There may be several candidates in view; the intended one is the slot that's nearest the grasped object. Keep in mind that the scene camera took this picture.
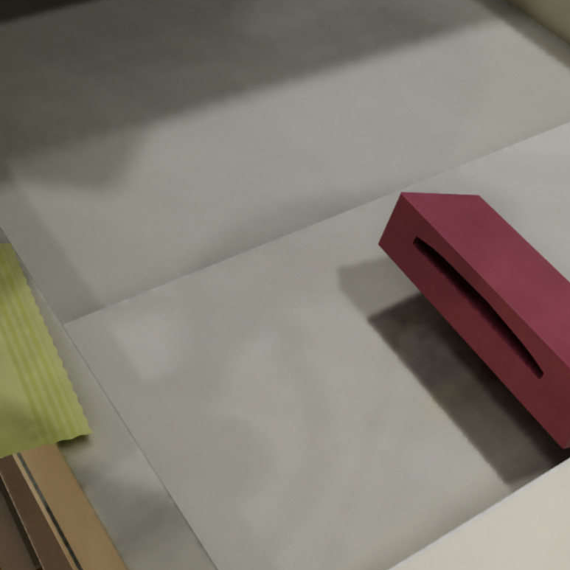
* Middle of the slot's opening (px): (476, 300)
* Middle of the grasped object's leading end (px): (49, 328)
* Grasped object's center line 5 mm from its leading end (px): (22, 333)
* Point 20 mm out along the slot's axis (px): (423, 304)
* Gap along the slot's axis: 119 mm
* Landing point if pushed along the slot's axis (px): (476, 300)

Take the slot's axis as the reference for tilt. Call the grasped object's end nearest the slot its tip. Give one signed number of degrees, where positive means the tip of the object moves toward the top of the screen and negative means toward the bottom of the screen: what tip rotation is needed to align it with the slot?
-6

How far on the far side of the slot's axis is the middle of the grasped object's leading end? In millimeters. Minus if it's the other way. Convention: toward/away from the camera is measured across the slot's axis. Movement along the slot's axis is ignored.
0

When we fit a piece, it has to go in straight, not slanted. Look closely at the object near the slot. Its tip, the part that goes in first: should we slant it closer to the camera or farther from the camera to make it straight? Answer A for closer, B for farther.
B

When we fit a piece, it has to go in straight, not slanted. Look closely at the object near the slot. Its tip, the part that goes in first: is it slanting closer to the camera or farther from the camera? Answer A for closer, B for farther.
A
